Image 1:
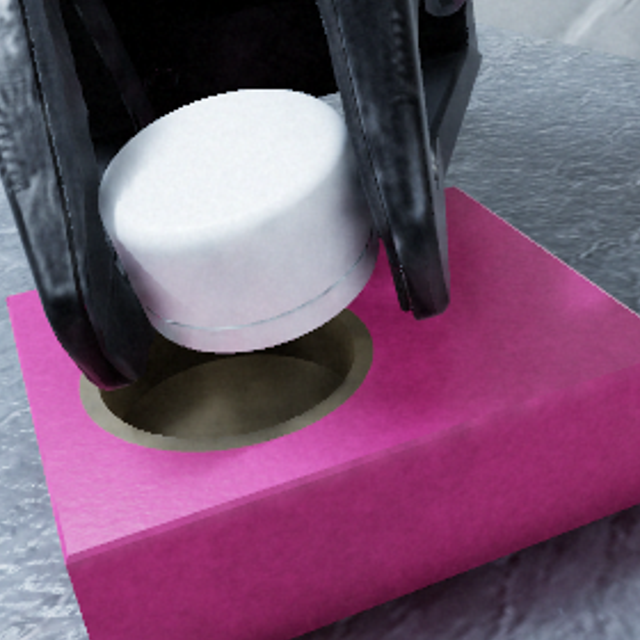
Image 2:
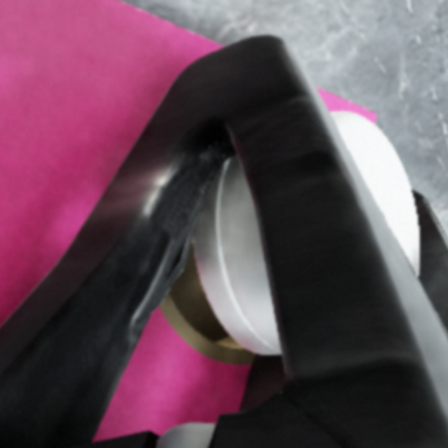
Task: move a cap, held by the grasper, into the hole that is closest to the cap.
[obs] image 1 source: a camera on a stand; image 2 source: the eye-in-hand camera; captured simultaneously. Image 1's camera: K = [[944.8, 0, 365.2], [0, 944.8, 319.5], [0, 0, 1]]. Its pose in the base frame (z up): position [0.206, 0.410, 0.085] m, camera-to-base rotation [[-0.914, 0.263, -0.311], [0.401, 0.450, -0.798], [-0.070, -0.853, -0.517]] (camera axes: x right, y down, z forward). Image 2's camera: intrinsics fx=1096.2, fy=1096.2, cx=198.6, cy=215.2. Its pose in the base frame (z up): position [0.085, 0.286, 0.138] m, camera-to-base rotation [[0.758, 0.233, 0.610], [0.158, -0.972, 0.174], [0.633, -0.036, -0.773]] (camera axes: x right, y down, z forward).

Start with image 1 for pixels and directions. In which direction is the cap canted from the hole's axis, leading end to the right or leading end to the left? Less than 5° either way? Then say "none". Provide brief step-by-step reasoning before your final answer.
Leading end at (260, 265)
10 mm back along its center line: (236, 200)
If it were straight, that would be at (249, 189)
The difference has a component of 14.8 px to the left
At about 8.65 px/mm, that's 14.8 / 8.65 = 1.7 mm
Its back end leans asin(1.7 / 10) = 10° that way, so its leading end points to the right
=> Right
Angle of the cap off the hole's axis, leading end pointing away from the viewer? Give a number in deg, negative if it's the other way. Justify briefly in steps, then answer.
If it were straight, the cap would be seen about 63° from end-on
It's seen about 52° from end-on
Its back end leans 63 - 52 = 11° toward the viewer, so its leading end points away from the viewer
=> 11
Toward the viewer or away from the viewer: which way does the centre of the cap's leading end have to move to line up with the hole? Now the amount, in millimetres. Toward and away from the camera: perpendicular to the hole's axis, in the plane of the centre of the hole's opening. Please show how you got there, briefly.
Image 1: leading end at (260, 265), hole at (227, 358)
Image 2: leading end at (260, 241), hole at (245, 236)
Let g be the gap along the axis, d the offset away from image 1's camera, and s the offset to the right in image 1
s ≈ 5.7 mm
In image 1 it looks 10.6 mm out along the axis: 0.84 g + 0.54 d - 0.02 s = 10.6
In image 2 it looks 0.6 mm across the axis (down is positive): 0.89 d - 0.45 s = 0.6
Solving: g = 10.5 mm, d = 3.6 mm
=> Toward, 3.6 mm
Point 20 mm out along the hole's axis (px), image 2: (348, 233)
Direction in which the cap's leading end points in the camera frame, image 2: [-0.79, 0.13, 0.59]
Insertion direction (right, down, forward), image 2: [-0.63, 0.04, 0.77]
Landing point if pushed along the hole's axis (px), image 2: (209, 242)
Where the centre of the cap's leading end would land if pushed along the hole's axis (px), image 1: (270, 336)
